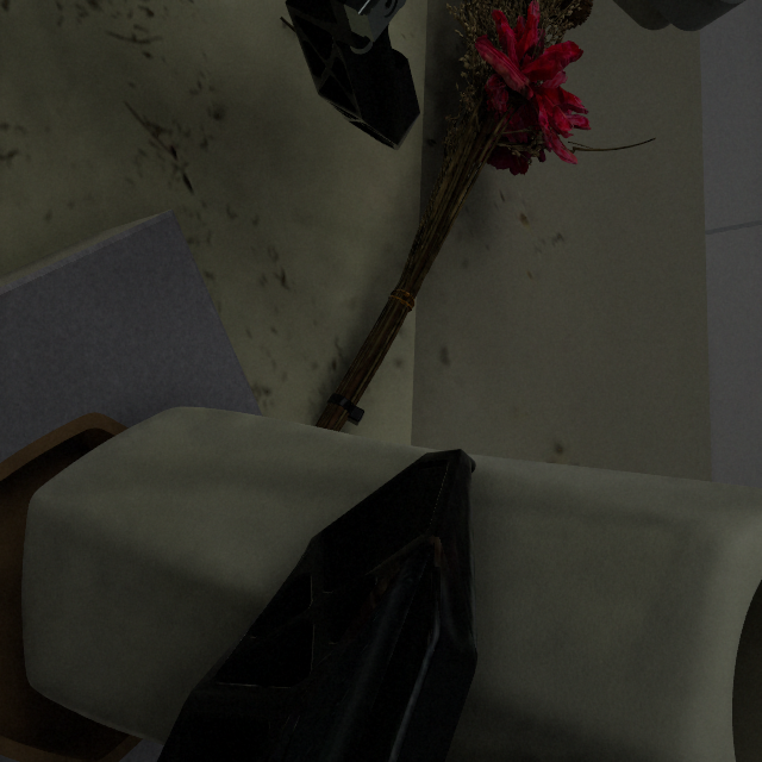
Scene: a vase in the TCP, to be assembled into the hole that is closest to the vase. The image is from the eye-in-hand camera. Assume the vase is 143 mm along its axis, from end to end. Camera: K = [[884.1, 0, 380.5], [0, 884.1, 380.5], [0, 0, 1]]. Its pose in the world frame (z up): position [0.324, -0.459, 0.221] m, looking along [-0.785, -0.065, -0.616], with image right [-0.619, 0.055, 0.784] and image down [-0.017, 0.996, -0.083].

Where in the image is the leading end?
x=171, y=571
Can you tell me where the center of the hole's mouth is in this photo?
x=96, y=591
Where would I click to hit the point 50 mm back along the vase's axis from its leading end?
x=299, y=597
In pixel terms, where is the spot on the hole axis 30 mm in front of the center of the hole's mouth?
x=178, y=600
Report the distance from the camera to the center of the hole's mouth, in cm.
22.4 cm
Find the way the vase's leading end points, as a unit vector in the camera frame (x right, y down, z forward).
[-0.66, 0.07, 0.75]
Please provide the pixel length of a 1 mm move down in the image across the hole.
4.4
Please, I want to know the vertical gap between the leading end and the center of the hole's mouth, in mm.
19.3 mm
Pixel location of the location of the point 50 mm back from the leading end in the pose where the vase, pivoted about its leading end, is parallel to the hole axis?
x=336, y=584
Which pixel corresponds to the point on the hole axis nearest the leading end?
x=147, y=596
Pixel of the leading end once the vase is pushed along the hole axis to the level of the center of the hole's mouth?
x=120, y=567
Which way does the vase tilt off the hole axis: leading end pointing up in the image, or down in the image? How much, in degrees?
Up, 3 deg
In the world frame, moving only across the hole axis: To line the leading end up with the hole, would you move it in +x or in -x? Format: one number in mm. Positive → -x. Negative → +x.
-6.9
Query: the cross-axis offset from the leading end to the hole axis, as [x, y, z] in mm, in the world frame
[6.9, 4.5, 0.0]
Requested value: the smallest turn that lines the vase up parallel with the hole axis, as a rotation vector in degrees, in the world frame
[1, -11, 0]
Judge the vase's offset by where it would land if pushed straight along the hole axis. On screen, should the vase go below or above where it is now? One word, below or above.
below
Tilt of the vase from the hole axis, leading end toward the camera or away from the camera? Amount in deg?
Away, 10 deg
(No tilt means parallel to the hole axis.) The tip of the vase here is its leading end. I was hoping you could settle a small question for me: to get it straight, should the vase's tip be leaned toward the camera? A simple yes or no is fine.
Yes
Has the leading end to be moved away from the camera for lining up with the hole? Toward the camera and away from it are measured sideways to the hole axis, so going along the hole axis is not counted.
No
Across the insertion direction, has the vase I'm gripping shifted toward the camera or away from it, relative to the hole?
It has shifted away from the camera.
